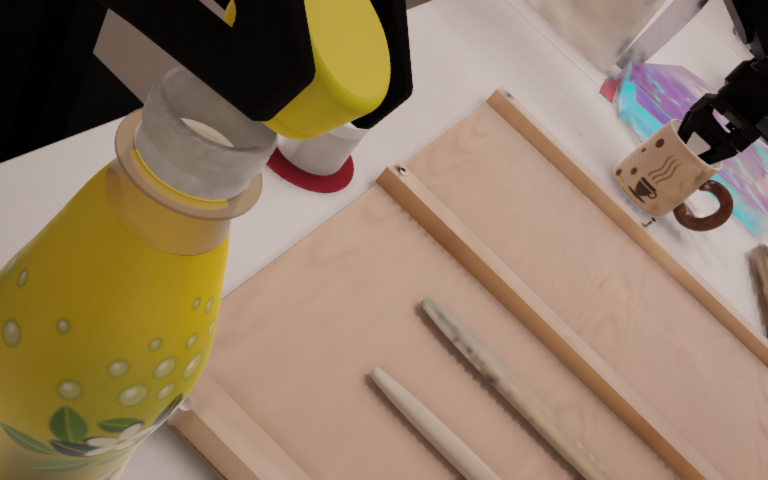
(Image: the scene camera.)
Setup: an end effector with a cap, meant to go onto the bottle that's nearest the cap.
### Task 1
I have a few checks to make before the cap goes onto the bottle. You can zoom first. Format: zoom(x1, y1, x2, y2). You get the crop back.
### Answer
zoom(90, 0, 400, 310)
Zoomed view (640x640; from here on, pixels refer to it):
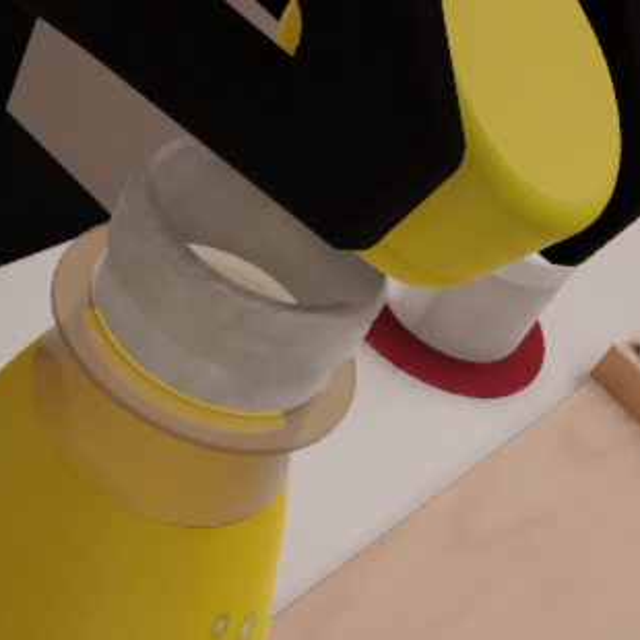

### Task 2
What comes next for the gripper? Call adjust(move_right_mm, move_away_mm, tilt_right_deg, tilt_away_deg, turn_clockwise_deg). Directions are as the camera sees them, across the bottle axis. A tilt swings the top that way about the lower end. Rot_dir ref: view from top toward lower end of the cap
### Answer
adjust(-6.0, -5.9, -26, 12, 0)
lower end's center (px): [391, 136]
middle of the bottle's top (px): [270, 223]
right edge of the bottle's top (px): [386, 290]
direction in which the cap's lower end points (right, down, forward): [-0.81, 0.20, 0.55]
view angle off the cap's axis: 53°
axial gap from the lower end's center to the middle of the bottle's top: 11.9 mm
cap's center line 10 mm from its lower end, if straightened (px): [438, 55]
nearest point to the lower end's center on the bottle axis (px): [319, 131]
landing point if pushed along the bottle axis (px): [340, 224]
